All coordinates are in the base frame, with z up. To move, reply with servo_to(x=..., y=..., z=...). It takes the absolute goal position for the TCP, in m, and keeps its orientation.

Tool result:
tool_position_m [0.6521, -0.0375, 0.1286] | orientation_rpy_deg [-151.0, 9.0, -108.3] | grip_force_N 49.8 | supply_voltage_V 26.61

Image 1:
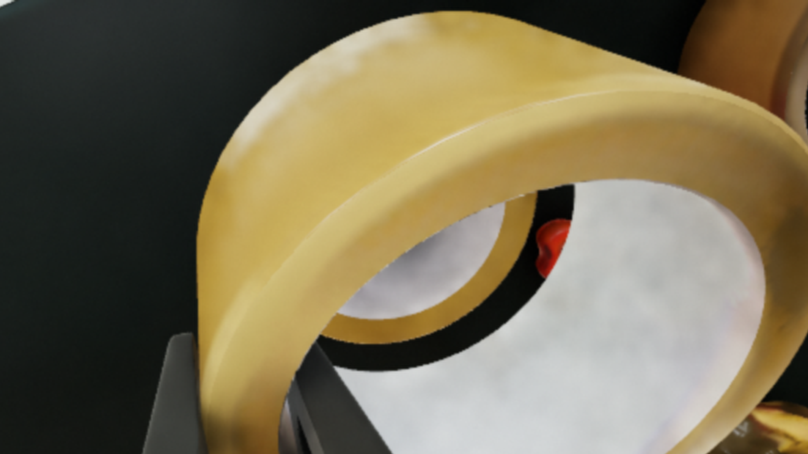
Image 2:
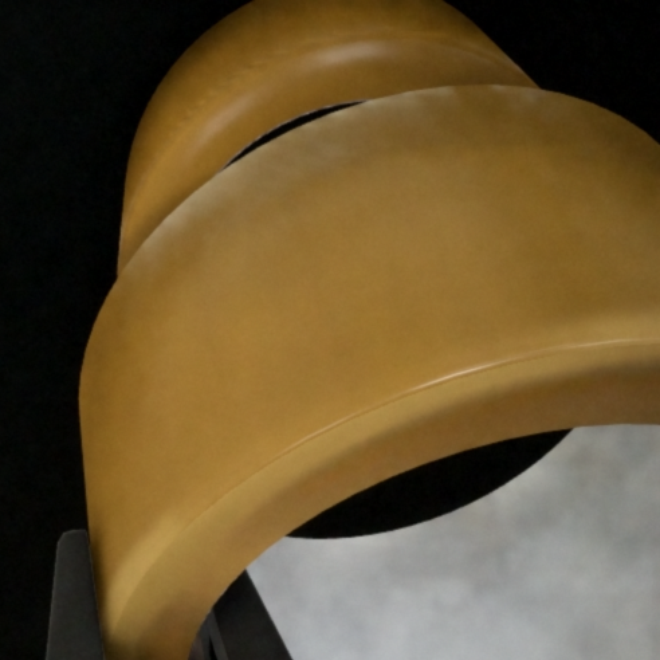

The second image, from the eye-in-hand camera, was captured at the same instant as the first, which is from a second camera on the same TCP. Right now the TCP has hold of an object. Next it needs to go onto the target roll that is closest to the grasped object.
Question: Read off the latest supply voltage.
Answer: 26.61 V

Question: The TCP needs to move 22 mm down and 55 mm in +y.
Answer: servo_to(x=0.6521, y=0.0175, z=0.1066)
